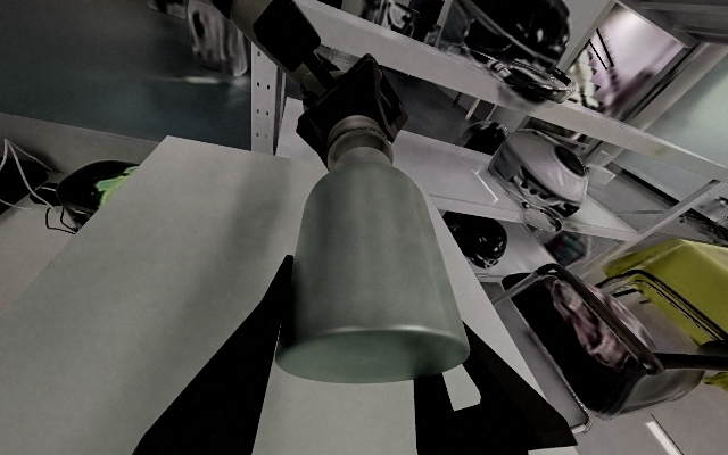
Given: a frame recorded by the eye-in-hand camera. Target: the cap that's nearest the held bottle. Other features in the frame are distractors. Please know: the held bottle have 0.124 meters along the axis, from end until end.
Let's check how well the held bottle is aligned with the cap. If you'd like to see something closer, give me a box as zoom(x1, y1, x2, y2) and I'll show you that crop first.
zoom(200, 35, 620, 455)
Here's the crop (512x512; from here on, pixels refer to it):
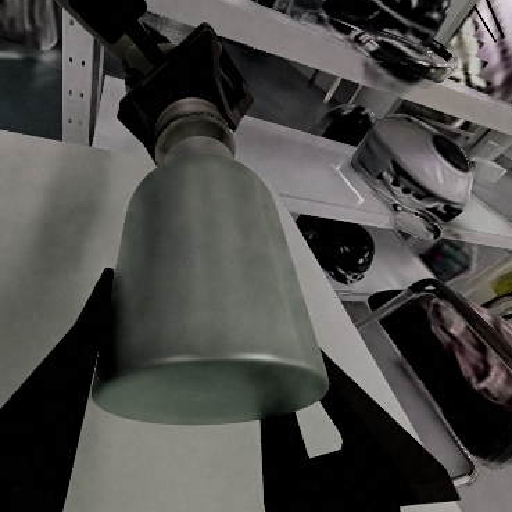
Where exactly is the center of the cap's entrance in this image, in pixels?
(195, 154)
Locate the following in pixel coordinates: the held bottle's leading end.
(198, 168)
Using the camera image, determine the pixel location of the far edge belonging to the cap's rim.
(202, 184)
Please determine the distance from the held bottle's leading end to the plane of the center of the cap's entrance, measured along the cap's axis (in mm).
16.3 mm
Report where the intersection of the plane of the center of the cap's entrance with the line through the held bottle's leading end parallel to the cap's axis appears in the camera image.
(195, 154)
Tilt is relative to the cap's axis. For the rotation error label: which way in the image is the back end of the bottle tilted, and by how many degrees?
Left, 6°
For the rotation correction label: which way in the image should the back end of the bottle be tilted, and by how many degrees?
Right, 6°
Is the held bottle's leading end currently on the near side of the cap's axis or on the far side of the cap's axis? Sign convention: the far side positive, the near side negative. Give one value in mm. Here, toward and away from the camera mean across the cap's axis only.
-0.2
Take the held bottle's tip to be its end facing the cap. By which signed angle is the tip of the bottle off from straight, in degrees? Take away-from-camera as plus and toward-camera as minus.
-2°
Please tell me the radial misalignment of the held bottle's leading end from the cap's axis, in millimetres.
0.2 mm
